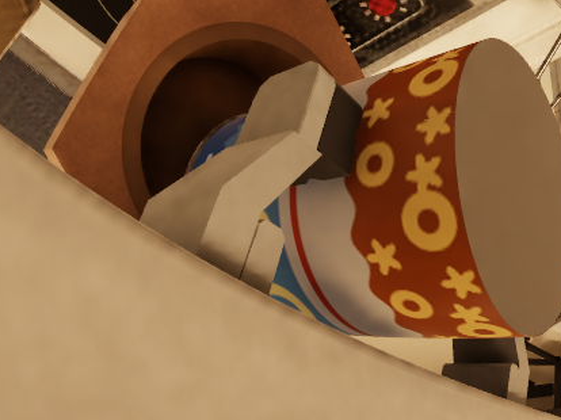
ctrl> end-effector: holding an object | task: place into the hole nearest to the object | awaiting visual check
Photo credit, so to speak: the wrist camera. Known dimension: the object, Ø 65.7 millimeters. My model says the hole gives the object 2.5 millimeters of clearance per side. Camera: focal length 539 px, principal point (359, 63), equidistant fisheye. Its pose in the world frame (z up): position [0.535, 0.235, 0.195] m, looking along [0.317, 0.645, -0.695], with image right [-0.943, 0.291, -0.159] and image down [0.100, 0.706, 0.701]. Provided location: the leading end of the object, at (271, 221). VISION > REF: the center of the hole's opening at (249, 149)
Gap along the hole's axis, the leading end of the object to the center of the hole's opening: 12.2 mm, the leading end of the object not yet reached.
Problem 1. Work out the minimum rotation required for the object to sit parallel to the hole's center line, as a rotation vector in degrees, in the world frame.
[-4, 15, 9]

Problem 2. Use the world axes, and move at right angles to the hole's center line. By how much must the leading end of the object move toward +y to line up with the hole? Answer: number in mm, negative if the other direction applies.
-14

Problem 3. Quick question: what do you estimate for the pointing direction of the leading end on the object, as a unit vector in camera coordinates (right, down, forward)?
[-0.77, 0.27, 0.57]

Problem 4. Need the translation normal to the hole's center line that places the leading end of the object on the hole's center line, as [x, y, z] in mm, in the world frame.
[0.2, -13.5, -17.0]

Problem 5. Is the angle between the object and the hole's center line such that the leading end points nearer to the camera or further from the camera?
Nearer

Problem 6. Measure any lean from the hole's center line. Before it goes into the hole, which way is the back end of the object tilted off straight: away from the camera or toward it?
The back end is tilted 15° away from the camera.

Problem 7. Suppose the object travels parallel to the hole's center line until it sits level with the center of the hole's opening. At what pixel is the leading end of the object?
(254, 217)

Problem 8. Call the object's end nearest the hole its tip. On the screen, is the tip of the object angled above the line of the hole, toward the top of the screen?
No

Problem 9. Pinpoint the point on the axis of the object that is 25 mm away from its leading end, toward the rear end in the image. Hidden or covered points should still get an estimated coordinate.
(334, 214)
